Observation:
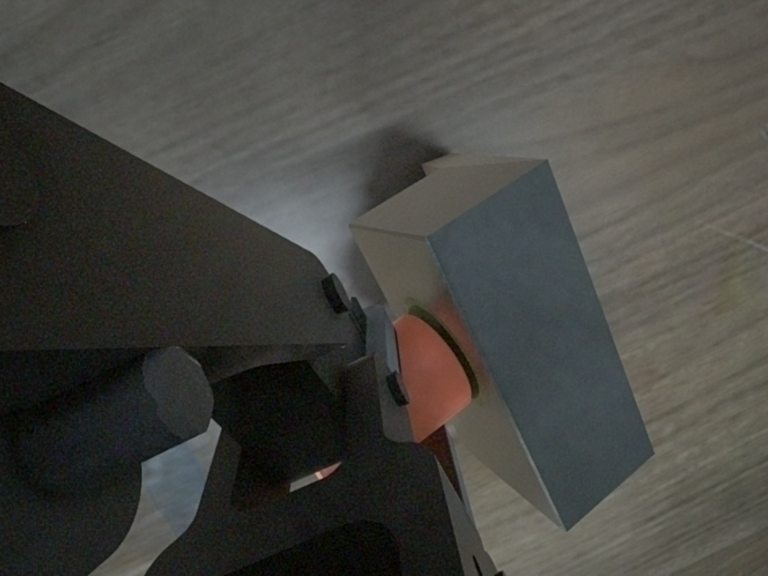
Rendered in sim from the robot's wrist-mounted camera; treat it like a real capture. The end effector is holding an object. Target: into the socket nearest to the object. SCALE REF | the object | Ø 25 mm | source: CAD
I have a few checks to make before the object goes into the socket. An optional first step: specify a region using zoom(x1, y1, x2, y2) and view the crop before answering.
zoom(350, 250, 530, 430)
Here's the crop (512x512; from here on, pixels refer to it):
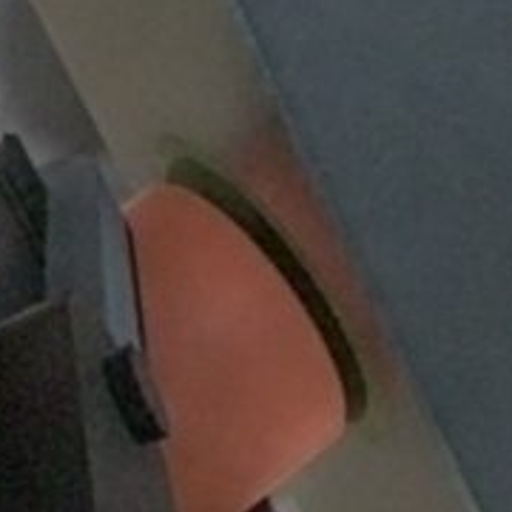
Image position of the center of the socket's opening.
(261, 289)
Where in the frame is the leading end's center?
(241, 311)
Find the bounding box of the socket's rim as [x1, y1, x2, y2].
[166, 156, 367, 422]
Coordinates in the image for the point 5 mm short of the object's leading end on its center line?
(193, 346)
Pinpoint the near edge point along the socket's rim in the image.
(300, 261)
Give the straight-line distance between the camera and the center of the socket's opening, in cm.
12.7 cm
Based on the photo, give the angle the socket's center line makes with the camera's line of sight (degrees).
74.2 degrees
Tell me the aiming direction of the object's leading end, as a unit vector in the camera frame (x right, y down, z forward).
[0.79, -0.52, 0.32]
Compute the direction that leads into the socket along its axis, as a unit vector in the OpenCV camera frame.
[0.81, -0.53, 0.25]
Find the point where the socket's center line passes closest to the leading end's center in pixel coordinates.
(234, 309)
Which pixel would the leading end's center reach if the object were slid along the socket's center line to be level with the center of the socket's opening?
(269, 291)
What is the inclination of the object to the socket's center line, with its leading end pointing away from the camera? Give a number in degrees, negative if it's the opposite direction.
4.2
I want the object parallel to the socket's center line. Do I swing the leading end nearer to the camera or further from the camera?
nearer
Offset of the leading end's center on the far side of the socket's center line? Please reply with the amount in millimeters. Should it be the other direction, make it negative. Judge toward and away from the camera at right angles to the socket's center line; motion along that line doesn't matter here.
-1.6
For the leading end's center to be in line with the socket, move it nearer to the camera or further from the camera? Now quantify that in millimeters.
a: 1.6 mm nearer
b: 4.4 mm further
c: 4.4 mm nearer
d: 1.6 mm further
d
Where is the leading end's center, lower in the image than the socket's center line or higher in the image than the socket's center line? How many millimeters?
lower, 0.4 mm
